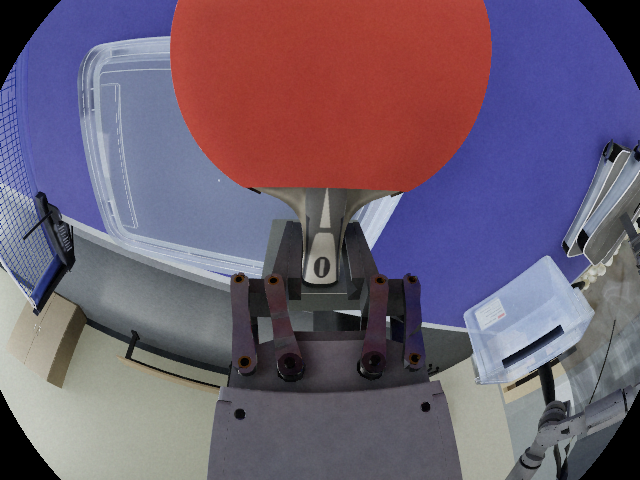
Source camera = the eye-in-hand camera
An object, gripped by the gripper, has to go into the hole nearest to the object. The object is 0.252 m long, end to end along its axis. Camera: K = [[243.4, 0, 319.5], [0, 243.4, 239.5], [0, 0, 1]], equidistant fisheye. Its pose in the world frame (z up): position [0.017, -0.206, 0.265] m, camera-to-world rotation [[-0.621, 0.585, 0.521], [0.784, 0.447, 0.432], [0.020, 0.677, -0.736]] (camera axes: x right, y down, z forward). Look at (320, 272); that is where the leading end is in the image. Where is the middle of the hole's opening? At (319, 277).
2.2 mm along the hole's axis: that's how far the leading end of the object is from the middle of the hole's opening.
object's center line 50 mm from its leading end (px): (323, 236)
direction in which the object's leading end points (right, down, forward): [-0.04, 0.64, 0.77]
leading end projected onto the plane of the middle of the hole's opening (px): (320, 274)

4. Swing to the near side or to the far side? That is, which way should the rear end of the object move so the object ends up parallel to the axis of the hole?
far side

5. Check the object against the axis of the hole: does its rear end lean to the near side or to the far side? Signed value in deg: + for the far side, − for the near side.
-7

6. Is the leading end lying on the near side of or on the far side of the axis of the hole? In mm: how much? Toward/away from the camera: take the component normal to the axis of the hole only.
far side, 3.1 mm

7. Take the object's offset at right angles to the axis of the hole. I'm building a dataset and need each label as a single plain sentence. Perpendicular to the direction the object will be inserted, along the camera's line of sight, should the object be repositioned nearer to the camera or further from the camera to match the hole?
It should be repositioned nearer to the camera.

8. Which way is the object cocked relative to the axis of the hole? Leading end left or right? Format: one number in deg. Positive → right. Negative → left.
-1

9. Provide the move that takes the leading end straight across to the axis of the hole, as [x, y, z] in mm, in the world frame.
[0.4, -0.6, 3.1]

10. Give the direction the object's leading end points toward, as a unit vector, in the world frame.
[0.80, 0.59, -0.13]

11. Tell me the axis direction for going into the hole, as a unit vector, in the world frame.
[0.80, 0.61, 0.00]
